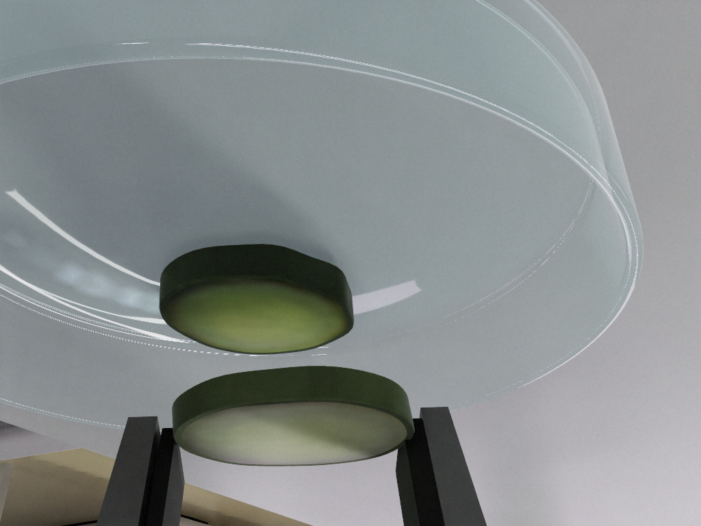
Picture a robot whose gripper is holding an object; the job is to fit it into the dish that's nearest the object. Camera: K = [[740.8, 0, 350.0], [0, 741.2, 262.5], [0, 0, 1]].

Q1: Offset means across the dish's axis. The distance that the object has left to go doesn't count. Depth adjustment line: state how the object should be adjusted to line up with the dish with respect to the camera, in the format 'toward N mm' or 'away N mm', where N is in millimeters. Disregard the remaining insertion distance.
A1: toward 12.1 mm
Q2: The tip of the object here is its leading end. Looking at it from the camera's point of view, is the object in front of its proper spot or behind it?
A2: behind
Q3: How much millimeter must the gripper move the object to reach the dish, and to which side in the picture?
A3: 5.7 mm to the left
